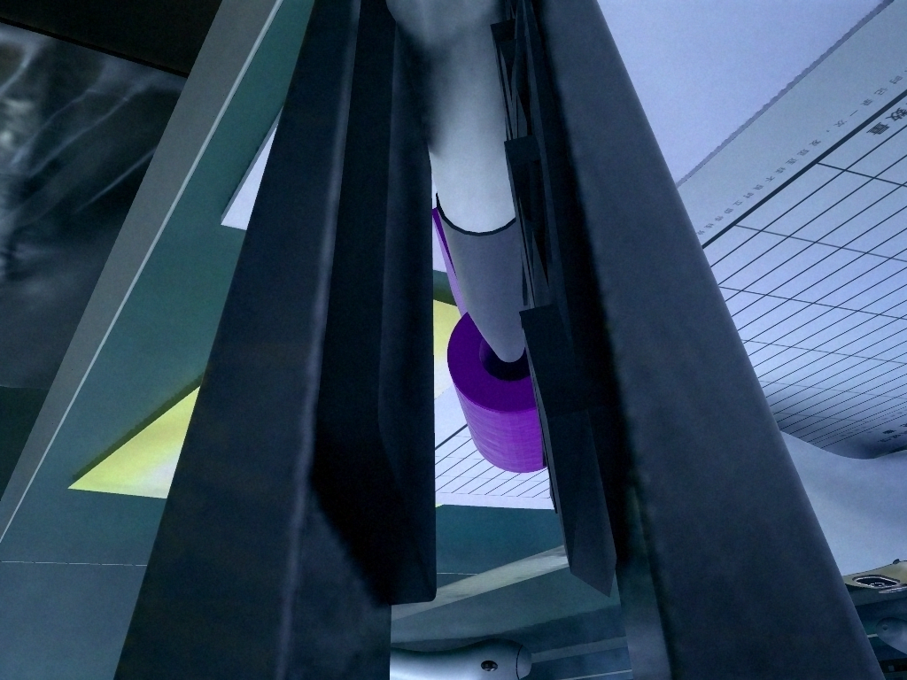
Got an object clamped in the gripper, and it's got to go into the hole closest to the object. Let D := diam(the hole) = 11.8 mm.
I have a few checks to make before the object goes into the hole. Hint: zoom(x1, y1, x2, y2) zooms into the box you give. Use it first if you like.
zoom(390, 200, 690, 500)
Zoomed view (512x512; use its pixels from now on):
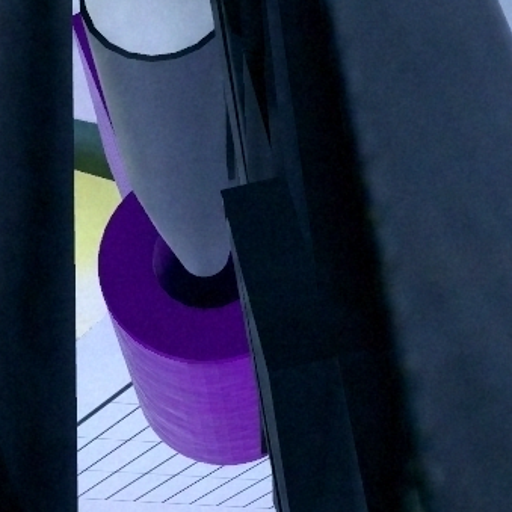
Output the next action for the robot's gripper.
Move the object 5.8 mm away from the viewer. Then guide it straight in.
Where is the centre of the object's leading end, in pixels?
[204, 256]
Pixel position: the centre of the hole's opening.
[207, 257]
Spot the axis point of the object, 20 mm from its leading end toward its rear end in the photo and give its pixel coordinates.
[189, 170]
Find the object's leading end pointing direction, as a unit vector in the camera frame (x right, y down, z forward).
[0.13, 0.37, 0.92]
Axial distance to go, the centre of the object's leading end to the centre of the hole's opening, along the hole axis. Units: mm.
14.0 mm
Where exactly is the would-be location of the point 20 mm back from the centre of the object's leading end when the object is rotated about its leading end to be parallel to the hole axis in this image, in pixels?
[190, 164]
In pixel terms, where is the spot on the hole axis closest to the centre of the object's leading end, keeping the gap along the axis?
[198, 202]
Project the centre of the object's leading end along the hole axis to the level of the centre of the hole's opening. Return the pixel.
[213, 307]
